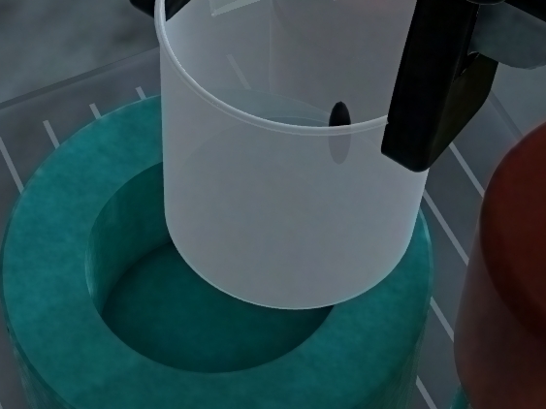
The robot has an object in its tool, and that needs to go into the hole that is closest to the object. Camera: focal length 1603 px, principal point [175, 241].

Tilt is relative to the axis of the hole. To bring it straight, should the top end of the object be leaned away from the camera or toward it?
Lean it 3 degrees toward the camera.
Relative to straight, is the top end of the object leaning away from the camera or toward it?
It leans 3 degrees away from the camera.
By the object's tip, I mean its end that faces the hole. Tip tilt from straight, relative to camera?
3° toward the camera.
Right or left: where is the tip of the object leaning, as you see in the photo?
left
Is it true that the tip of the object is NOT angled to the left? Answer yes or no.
no
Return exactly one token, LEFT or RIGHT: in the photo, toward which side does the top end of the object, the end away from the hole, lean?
RIGHT
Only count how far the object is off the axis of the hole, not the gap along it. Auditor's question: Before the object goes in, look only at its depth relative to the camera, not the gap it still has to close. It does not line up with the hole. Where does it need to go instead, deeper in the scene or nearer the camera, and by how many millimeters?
Nearer the camera, 3 mm
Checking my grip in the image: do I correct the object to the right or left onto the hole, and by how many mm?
Left, 13 mm
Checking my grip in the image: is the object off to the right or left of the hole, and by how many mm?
Right, 13 mm
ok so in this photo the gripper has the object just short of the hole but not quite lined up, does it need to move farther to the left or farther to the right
farther to the left
